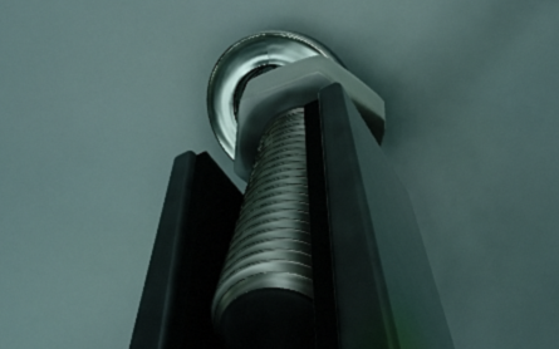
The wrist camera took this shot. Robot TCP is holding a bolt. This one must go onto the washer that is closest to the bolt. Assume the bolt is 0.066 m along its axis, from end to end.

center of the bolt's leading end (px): (311, 124)
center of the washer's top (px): (276, 111)
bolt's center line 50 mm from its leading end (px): (288, 262)
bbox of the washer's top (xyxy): [205, 32, 352, 184]
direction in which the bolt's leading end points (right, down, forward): [0.06, -0.47, 0.88]
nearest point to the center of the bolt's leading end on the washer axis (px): (268, 116)
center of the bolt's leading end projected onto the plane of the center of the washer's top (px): (318, 118)
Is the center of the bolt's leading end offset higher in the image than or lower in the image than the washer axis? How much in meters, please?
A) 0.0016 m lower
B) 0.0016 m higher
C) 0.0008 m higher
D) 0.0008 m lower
D
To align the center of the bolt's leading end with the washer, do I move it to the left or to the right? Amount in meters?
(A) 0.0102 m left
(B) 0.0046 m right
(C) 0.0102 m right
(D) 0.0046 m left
A
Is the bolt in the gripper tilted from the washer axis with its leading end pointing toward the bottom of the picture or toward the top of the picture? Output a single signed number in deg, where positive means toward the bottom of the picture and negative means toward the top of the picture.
-9
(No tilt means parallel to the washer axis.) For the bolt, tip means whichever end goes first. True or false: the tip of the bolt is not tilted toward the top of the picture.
False
